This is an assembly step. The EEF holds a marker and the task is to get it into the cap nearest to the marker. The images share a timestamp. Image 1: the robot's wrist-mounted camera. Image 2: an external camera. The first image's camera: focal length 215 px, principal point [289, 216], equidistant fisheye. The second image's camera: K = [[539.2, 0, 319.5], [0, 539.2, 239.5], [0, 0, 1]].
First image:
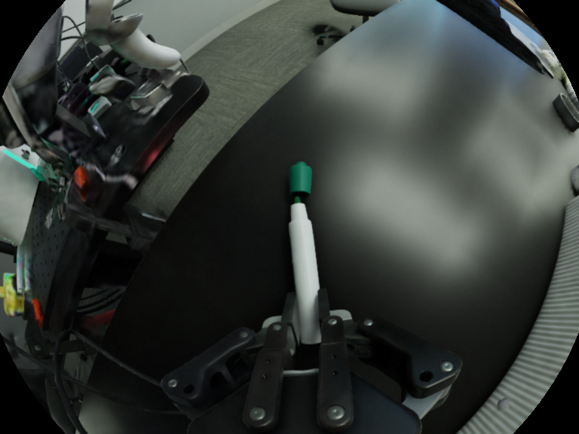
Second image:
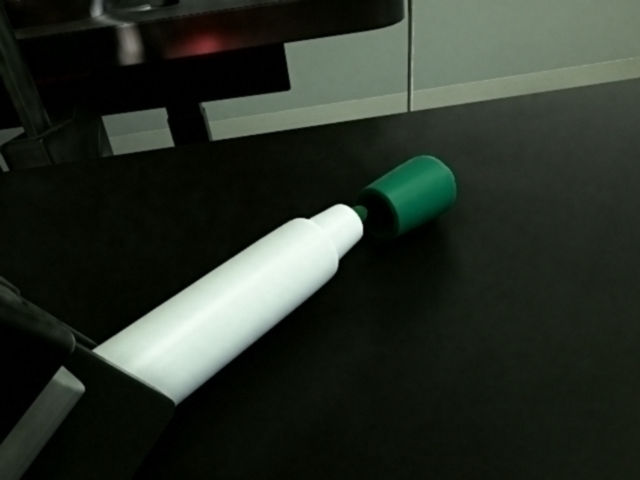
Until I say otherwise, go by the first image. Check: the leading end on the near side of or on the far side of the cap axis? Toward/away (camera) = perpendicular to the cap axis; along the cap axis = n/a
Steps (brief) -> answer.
The first image: leading end at [296, 197], cap at [299, 194]
The second image: leading end at [363, 210], cap at [376, 215]
Let g be the gap along the axis, d the offset away from the first image's camera, and s the offset to the right in the first image
s ≈ -2.4 mm
In the first image it looks 1.9 mm out along the axis: 0.94 g + 0.35 d = 1.9
In the second image it looks -2.7 mm across the axis (down is positive): 0.68 d + 0.73 s = -2.7
Solving: g = 2.5 mm, d = -1.4 mm
Final answer: near side
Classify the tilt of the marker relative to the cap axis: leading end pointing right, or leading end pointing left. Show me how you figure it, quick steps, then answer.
Leading end at [296, 197]
50 mm back along its center line: [304, 260]
If it were straight, that would be at [293, 260]
The difference has a component of 10.9 px right
At about 1.35 px/mm, that's 10.9 / 1.35 = 8.1 mm
Its back end leans asin(8.1 / 50) = 9° that way, so its leading end points left
Final answer: left
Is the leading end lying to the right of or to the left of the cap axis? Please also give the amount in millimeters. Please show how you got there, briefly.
Leading end at [296, 197], cap at [299, 194]
Gap along the axis ≈ 2.6 mm
Pushed straight in, it lands at [296, 194]
Its miss has a component of 3.0 px left
Scale that way ≈ 1.25 px/mm
Offset = 3.0 / 1.25 = 2.4 mm
Final answer: left, 2.4 mm
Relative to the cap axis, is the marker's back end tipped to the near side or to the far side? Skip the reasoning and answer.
near side
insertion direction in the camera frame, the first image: [0.06, -0.97, 0.25]
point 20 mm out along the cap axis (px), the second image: [319, 247]
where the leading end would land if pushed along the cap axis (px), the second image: [369, 207]
